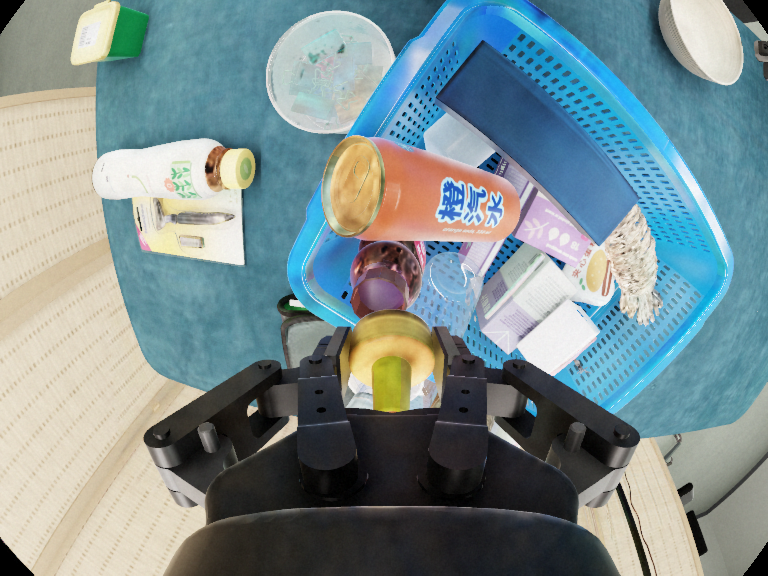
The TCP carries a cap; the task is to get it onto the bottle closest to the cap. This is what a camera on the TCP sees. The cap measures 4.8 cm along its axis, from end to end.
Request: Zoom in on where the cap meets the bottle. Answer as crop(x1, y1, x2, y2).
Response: crop(240, 230, 470, 460)
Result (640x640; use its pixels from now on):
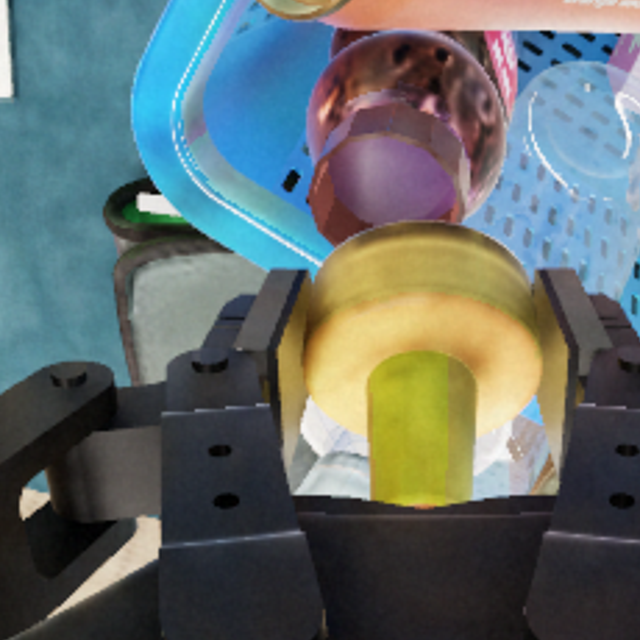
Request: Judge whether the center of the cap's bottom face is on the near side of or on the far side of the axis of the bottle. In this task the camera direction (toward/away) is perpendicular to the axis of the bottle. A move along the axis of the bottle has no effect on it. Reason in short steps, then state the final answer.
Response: Leading end at x=421, y=300, bottle at x=385, y=203
Gap along the axis ≈ 36.0 mm
Pushed straight on, it lands at x=439, y=203
Its miss has a component of 12.3 px to the near side
Scale that way ≈ 3.95 px/mm
Offset = 12.3 / 3.95 = 3.1 mm
Answer: near side
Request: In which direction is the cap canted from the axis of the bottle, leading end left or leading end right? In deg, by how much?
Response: 8° left
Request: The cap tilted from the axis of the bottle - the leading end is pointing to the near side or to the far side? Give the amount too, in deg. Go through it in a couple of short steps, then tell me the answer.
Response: If it were straight, the cap would be seen about 36° from end-on
It's seen about 45° from end-on
Its tail end leans 45 - 36 = 9° to the far side, so its leading end points to the near side
Answer: 9° to the near side
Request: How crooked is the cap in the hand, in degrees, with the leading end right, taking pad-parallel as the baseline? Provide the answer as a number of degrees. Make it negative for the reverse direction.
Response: 0
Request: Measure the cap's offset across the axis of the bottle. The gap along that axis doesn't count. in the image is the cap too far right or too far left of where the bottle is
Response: too far right
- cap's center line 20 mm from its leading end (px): x=421, y=385
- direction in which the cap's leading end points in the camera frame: [0.02, -0.59, 0.81]
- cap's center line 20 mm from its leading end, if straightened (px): x=409, y=370
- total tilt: 11°
